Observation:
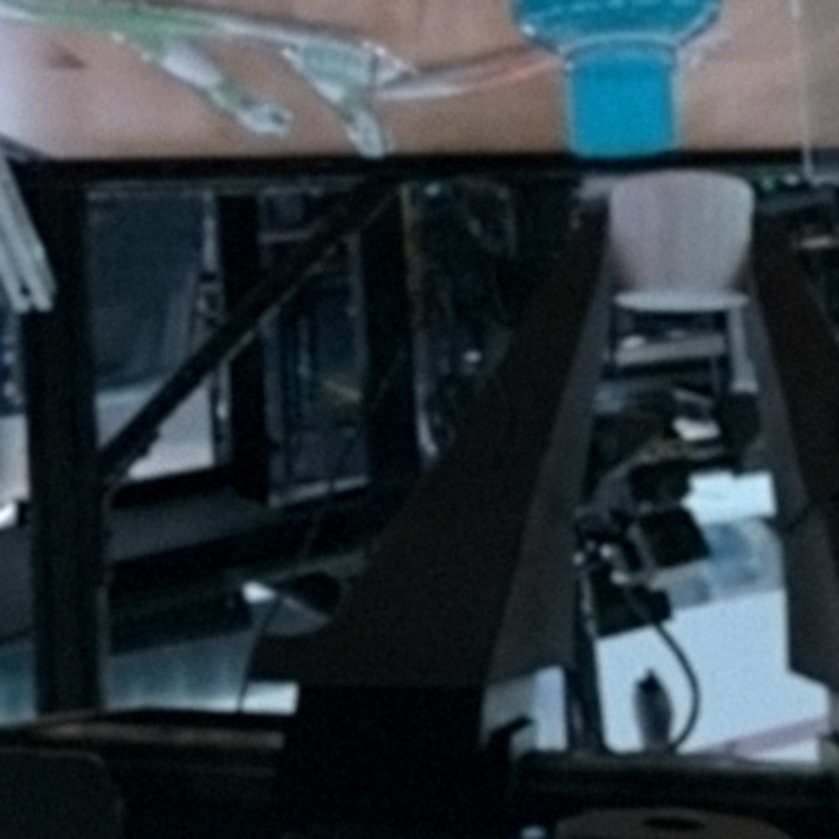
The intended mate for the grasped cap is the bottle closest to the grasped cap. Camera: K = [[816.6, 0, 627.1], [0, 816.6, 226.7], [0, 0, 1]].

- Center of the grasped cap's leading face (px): (680, 191)
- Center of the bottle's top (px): (625, 147)
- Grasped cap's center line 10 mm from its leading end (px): (680, 251)
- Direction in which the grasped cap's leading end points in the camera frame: [0.01, -0.98, 0.22]
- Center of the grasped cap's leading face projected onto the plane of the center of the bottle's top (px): (677, 141)
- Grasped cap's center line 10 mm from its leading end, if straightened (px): (684, 251)
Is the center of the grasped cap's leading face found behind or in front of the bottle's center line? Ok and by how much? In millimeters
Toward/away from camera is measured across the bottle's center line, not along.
Can't tell exactly from this view: probably between 8 mm in front and 3 mm behind. I'd look again from closer, or from another side.
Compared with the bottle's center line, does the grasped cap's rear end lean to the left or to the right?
Left
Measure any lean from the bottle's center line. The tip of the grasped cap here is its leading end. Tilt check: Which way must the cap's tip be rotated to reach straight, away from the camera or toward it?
The tip must be rotated 9° toward the camera.
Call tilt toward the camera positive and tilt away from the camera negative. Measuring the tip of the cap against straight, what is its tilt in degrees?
-9°
